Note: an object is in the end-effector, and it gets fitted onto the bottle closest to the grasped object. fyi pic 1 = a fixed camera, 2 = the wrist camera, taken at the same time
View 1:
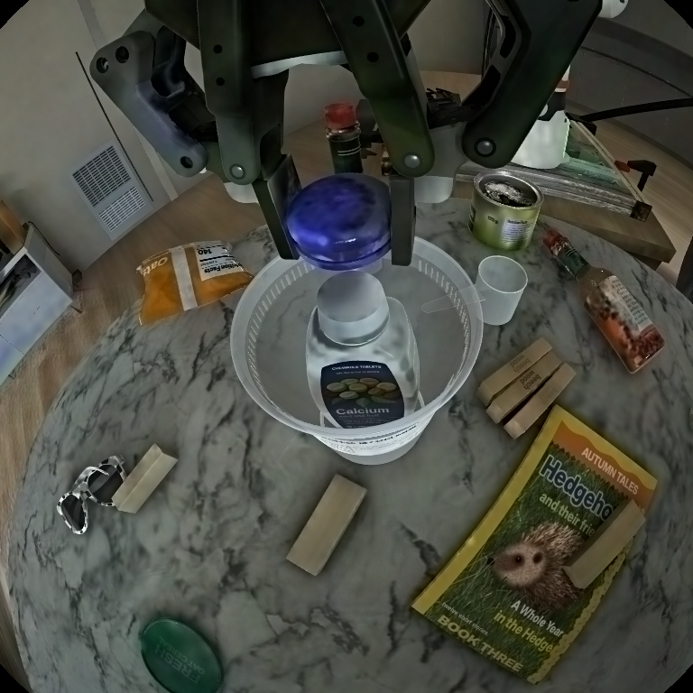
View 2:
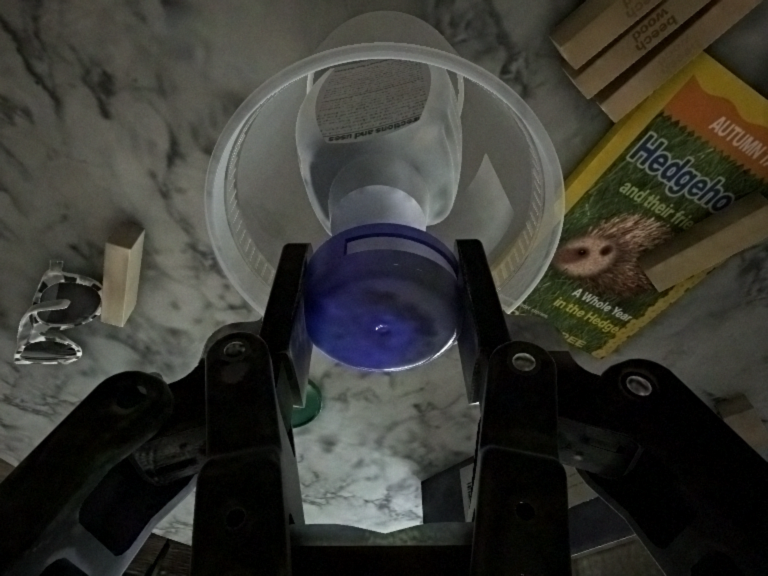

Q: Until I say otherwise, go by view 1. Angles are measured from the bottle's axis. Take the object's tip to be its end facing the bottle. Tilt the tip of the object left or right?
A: Left
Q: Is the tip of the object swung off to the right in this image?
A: Yes.
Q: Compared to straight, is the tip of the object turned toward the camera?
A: No
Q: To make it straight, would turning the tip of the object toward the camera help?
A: Yes
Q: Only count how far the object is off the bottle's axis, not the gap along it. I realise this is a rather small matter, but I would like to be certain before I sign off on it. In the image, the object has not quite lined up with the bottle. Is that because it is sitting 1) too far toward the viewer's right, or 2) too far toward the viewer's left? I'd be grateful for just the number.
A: 1
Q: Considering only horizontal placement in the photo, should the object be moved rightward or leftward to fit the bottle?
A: It should be moved leftward.
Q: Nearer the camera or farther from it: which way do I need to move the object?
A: Nearer the camera.
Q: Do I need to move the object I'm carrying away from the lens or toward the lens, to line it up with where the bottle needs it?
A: I need to move it toward the lens.
